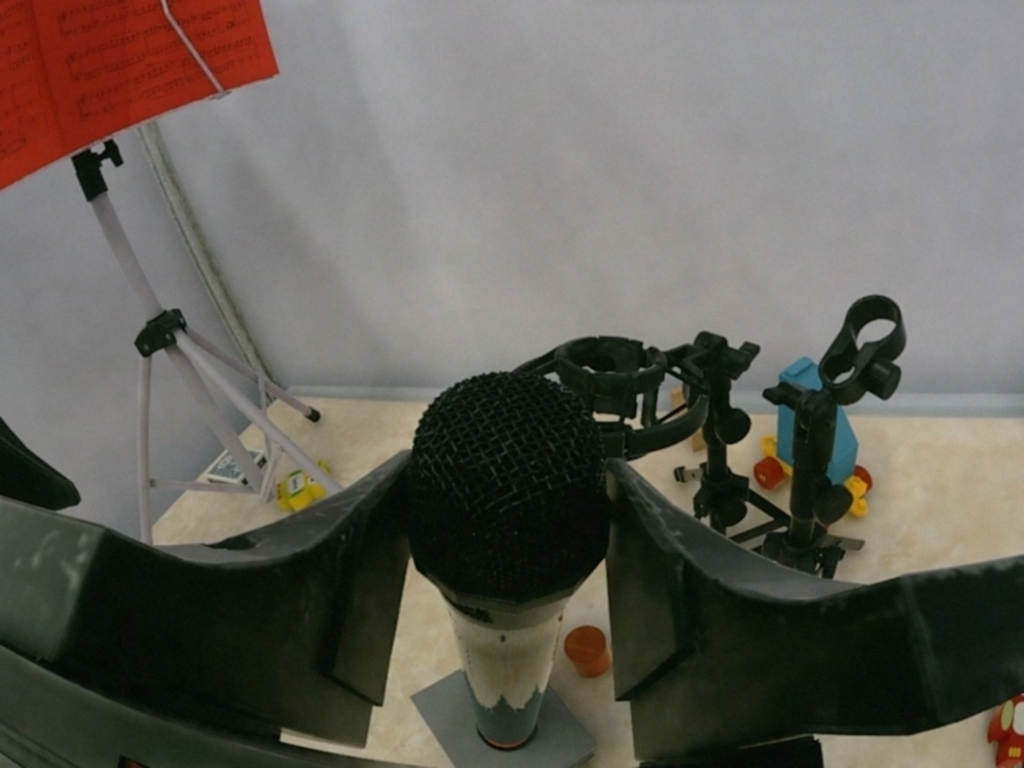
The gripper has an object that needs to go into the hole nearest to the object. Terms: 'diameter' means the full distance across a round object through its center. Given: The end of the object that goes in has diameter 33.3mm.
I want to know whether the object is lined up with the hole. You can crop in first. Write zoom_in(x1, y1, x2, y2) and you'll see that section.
zoom_in(450, 648, 570, 768)
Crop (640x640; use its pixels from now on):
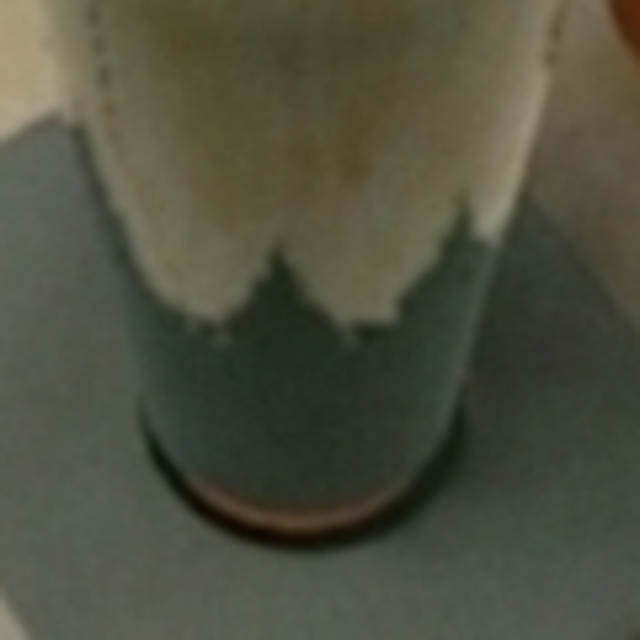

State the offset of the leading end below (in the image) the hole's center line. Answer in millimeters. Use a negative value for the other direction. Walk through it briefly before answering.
Leading end at (298, 395), hole at (306, 397)
Gap along the axis ≈ 10.0 mm
Pushed straight in, it lands at (299, 410)
Its miss has a component of 13.7 px down in the image
Scale that way ≈ 8.31 px/mm
Offset = 13.7 / 8.31 = 1.6 mm
Answer: 1.6
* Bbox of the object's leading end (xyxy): [153, 265, 444, 528]
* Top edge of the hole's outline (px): (306, 243)
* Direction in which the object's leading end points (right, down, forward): [-0.01, 0.77, 0.64]
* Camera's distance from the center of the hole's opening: 33.5 cm
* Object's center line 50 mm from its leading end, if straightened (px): (292, 303)
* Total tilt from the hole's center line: 4°
